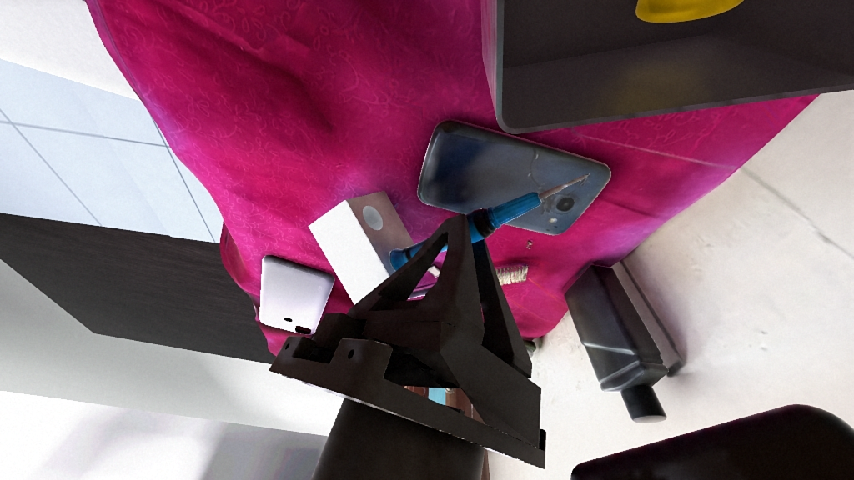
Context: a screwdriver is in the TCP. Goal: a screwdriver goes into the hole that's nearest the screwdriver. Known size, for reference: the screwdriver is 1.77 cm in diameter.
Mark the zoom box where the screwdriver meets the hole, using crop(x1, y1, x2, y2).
crop(360, 220, 460, 320)
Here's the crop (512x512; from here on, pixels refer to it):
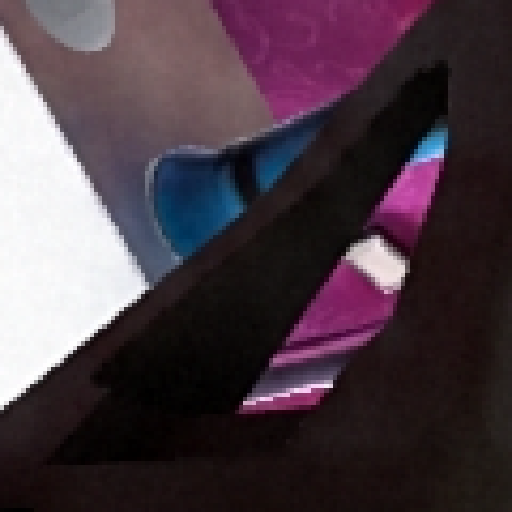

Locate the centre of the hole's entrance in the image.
(193, 212)

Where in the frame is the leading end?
(194, 212)

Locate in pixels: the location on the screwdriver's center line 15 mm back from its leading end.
(280, 173)

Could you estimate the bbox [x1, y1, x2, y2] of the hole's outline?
[145, 149, 237, 277]

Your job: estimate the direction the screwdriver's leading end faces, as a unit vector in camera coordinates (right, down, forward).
[-0.79, 0.37, 0.49]

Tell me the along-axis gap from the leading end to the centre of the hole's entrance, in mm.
1.4 mm

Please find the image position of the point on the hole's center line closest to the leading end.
(200, 209)

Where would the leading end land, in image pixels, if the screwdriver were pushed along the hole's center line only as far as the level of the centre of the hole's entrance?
(186, 216)

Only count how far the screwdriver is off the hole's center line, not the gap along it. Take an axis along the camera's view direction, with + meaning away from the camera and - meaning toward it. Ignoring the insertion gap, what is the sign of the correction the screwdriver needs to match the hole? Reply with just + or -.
+

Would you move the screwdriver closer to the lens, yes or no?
No

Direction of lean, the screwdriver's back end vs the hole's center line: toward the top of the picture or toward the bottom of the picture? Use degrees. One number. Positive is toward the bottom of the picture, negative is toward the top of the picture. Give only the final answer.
1.2

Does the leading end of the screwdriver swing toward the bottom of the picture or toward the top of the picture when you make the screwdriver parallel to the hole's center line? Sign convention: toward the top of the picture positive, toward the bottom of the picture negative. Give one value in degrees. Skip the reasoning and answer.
-1.2
